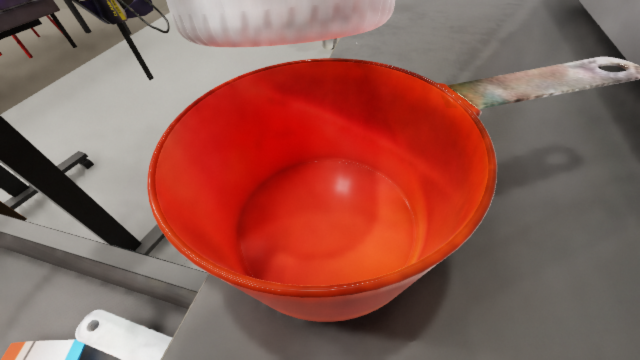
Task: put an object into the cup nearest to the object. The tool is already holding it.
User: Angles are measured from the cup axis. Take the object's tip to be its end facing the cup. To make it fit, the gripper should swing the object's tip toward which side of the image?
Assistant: Right
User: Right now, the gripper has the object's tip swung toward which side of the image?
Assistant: Left
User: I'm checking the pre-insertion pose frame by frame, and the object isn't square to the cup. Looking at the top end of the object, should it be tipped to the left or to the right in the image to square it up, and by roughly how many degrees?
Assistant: To the left, about 1.6°
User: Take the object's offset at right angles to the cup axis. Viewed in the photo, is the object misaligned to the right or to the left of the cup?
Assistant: Left
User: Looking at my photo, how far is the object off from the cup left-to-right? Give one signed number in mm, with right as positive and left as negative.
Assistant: -4.3 mm
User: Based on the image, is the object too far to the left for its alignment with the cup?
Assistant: Yes
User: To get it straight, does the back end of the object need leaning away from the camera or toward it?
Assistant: Toward the camera
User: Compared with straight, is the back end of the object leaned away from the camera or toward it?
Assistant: Away from the camera
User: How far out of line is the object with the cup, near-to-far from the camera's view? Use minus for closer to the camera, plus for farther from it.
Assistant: +14.2 mm
